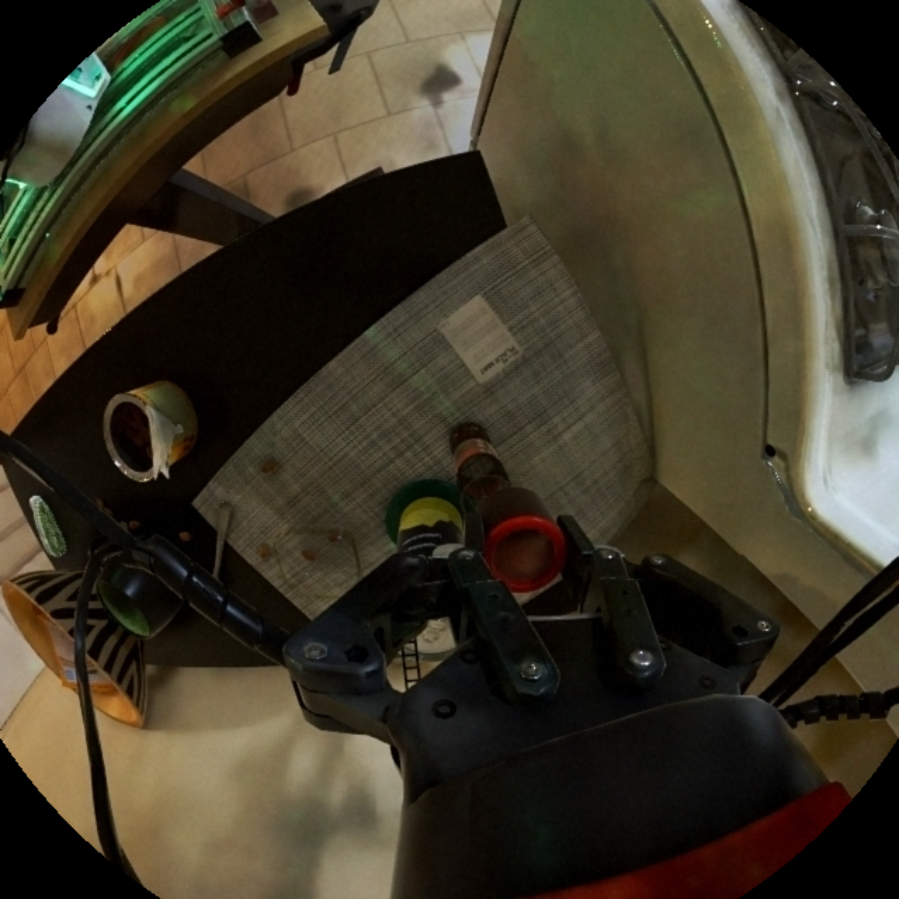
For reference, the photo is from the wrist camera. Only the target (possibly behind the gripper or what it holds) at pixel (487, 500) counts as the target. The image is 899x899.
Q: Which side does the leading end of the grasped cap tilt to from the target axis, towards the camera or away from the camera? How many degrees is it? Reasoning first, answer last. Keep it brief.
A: Leading end at [512, 522]
30 mm back along its center line: [520, 551]
If it were straight, that would be at [524, 557]
The difference has a component of 6.9 px towards the camera
At about 1.75 px/mm, that's 6.9 / 1.75 = 3.9 mm
Its rear end leans asin(3.9 / 30) = 7° that way, so its leading end points away from the camera
Final answer: Away, 7°
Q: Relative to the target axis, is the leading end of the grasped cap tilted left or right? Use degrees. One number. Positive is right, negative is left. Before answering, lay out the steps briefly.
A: Leading end at [512, 522]
30 mm back along its center line: [520, 551]
If it were straight, that would be at [524, 557]
The difference has a component of 2.6 px left
At about 2.29 px/mm, that's 2.6 / 2.29 = 1.1 mm
Its rear end leans asin(1.1 / 30) = 2° that way, so its leading end points right
Final answer: 2
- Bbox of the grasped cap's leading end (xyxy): [474, 486, 548, 555]
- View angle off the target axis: 30°
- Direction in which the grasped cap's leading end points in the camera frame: [0.04, -0.24, 0.97]
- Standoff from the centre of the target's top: 32.0 mm
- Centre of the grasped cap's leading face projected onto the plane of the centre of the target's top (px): [501, 493]
